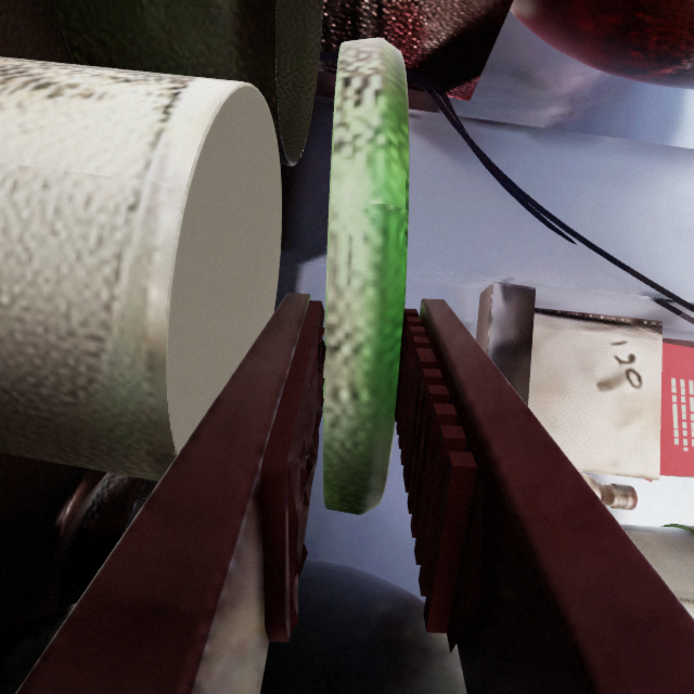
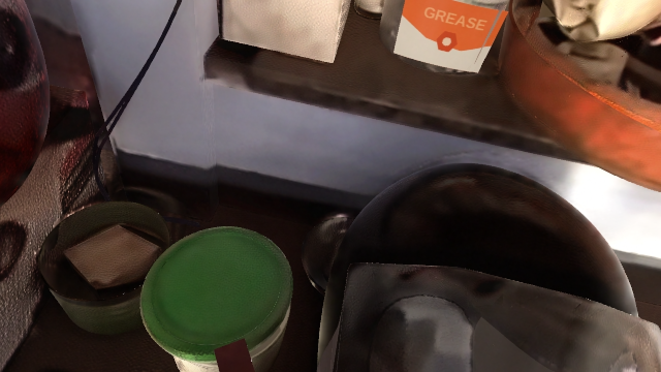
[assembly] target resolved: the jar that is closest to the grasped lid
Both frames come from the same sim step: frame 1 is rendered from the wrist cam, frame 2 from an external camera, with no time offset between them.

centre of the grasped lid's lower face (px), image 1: (335, 289)
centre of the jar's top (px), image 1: (244, 295)
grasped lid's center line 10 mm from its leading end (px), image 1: (370, 291)
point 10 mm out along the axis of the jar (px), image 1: (277, 300)
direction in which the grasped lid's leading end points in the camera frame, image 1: [-1.00, -0.04, 0.00]
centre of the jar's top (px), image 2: (227, 301)
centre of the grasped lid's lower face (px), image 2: (220, 291)
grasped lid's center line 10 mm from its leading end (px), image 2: (218, 285)
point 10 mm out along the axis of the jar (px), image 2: (227, 296)
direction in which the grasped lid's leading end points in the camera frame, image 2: [-0.05, 0.69, 0.72]
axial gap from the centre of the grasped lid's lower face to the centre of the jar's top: 27.0 mm
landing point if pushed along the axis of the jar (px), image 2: (221, 306)
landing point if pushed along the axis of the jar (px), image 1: (242, 276)

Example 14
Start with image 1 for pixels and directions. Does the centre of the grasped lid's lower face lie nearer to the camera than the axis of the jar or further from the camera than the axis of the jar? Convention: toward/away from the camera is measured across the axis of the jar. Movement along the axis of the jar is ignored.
nearer

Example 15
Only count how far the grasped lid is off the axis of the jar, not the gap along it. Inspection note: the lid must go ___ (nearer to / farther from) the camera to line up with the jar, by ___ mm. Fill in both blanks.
Farther from, 5.0 mm

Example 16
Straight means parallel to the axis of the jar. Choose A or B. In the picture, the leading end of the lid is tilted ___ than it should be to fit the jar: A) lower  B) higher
A

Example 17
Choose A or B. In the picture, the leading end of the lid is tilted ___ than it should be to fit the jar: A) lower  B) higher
A

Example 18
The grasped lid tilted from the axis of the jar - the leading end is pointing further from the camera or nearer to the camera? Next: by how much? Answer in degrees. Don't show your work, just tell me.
1 degree nearer
